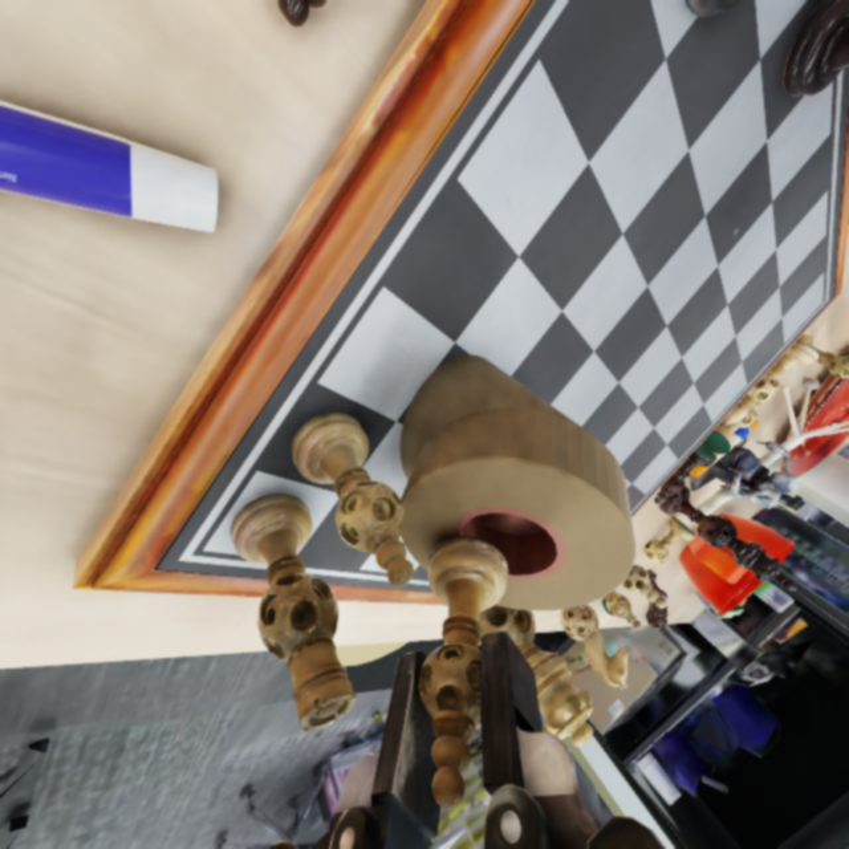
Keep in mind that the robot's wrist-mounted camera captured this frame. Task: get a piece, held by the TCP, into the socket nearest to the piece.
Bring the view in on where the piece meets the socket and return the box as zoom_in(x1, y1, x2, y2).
zoom_in(220, 399, 670, 849)
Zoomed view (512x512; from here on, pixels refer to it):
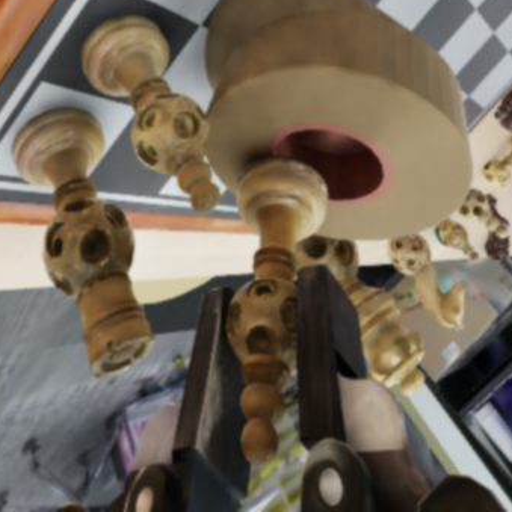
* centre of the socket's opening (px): (326,166)
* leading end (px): (282,187)
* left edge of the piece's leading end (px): (237,180)
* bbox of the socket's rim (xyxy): [273, 129, 383, 200]
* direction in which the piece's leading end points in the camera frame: [0.16, -0.50, 0.85]
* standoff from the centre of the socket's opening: 3 mm
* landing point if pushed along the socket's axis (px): (284,179)
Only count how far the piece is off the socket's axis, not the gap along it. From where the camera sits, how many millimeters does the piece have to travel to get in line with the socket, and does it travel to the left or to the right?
12 mm, to the right
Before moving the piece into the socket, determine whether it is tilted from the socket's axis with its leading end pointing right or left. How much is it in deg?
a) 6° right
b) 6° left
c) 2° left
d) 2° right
b
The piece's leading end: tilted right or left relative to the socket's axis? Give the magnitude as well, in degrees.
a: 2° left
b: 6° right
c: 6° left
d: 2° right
c
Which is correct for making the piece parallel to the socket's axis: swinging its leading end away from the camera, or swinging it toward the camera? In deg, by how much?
toward, 8°
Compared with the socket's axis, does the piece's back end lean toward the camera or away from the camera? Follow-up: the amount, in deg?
toward, 8°
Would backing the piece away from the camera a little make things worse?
Yes
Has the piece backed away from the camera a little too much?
Yes
